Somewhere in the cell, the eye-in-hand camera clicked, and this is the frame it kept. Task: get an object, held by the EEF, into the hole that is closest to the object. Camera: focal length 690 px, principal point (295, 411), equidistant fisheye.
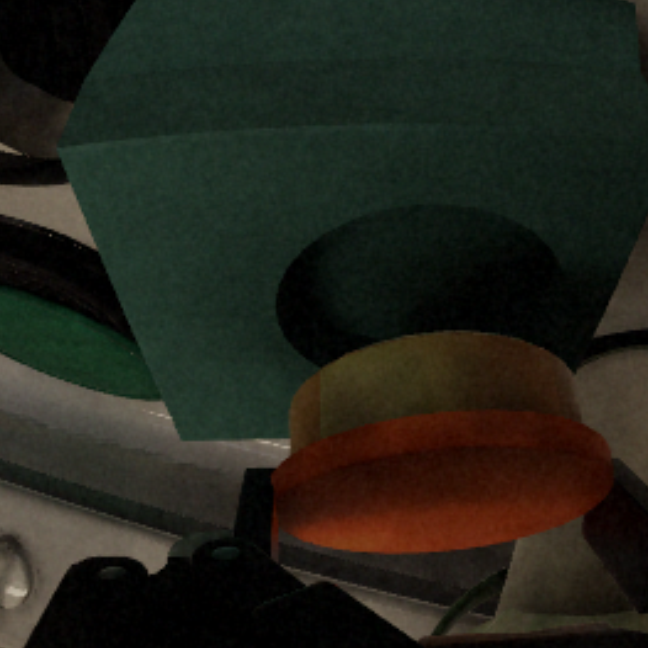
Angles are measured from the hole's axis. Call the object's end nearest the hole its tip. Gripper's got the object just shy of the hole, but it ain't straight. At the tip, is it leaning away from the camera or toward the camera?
Toward
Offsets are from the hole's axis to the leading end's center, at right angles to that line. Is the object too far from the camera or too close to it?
Too far from the camera, by 10.0 mm.
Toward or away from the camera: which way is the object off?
Away from the camera
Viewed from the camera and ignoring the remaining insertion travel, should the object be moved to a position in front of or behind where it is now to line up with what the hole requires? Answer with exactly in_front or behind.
in_front
